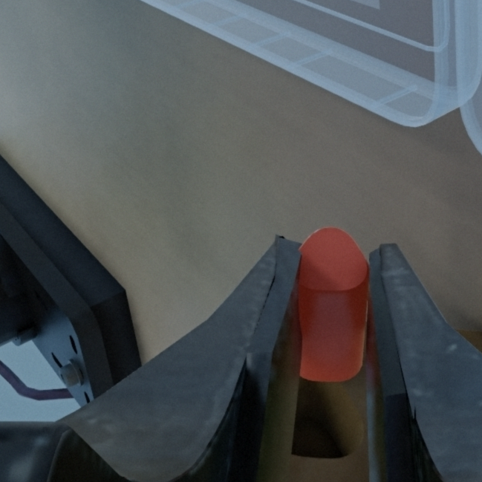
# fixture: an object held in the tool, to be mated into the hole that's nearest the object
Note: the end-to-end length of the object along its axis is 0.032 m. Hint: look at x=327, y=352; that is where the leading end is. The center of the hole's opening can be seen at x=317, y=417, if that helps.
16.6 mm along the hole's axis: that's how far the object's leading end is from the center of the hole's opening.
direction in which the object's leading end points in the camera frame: [-0.04, 0.64, 0.77]
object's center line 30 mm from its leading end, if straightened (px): x=350, y=249
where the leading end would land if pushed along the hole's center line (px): x=316, y=399
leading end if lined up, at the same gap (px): x=328, y=371
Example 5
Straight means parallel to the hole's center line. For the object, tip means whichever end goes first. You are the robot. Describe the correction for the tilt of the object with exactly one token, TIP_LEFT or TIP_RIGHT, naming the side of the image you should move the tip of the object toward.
TIP_LEFT
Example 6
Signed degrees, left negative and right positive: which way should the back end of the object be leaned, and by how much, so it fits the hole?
+5°
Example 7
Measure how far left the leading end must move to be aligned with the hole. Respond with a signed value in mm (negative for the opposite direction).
-1
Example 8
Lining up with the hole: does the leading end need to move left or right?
right
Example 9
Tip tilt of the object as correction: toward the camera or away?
As correction, the tip should be tilted 8° toward the camera.
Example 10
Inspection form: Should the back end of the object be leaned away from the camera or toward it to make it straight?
The back end should be leaned 8° away from the camera.
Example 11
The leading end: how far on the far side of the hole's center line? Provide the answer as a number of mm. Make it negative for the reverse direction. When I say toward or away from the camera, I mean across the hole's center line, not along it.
4
